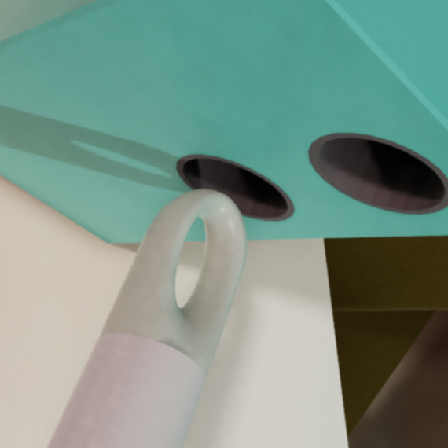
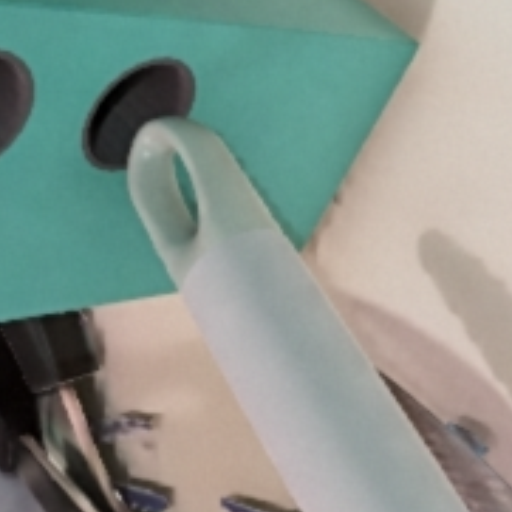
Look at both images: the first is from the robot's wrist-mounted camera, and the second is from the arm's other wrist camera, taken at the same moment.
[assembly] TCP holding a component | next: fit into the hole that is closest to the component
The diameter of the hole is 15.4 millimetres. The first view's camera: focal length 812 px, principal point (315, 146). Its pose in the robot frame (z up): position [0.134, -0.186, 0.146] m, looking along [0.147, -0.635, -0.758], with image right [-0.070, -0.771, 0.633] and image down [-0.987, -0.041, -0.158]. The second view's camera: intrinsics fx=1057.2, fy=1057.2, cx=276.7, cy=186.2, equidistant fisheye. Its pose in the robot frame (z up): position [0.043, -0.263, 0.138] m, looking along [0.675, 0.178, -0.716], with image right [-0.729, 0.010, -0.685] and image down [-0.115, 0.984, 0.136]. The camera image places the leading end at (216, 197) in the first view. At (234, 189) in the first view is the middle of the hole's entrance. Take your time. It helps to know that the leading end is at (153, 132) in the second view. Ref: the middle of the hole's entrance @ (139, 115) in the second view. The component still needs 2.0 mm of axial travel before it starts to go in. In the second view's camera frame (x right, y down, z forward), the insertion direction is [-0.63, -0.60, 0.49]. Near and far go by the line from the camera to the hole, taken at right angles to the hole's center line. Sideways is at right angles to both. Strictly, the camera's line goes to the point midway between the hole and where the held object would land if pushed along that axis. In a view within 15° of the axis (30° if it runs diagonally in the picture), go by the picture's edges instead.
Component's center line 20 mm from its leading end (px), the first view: (165, 327)
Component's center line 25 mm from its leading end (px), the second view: (238, 275)
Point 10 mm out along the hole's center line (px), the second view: (186, 163)
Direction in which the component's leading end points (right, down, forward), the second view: [-0.45, -0.66, 0.60]
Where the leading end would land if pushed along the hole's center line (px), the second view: (144, 123)
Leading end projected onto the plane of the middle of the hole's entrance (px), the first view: (222, 185)
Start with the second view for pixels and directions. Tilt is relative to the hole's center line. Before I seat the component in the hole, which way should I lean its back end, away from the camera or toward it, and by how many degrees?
Away from the camera, by 8 degrees.
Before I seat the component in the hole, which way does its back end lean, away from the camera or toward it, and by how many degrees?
Toward the camera, by 8 degrees.
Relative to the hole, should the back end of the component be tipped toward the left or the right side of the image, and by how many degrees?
Toward the right side, 10 degrees
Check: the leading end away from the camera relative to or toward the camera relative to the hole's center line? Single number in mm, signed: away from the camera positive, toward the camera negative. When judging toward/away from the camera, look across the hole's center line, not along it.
1.8
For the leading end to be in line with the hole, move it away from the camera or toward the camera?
Toward
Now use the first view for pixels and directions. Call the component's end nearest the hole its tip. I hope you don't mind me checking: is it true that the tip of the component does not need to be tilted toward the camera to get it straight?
No
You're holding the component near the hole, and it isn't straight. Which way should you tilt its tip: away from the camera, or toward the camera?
toward
